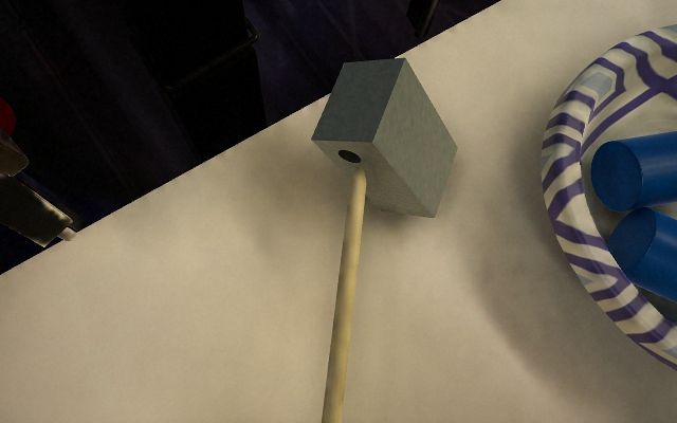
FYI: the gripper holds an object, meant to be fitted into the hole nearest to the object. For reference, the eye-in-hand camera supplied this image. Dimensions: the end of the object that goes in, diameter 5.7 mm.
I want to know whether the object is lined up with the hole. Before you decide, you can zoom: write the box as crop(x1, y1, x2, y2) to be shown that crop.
crop(320, 120, 430, 230)
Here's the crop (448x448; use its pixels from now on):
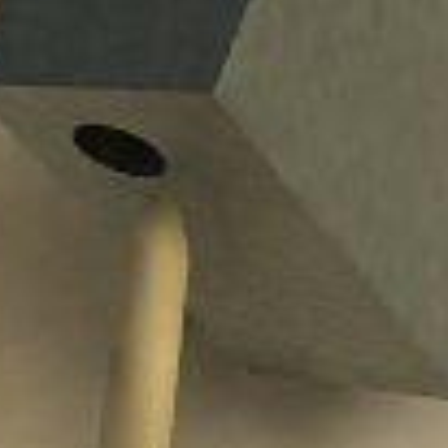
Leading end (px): (162, 196)
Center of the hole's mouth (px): (119, 151)
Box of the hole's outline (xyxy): [72, 123, 167, 177]
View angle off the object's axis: 66 degrees
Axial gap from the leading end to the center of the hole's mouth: 1.9 mm
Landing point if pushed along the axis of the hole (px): (170, 177)
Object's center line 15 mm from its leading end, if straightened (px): (100, 353)
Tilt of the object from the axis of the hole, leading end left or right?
Left
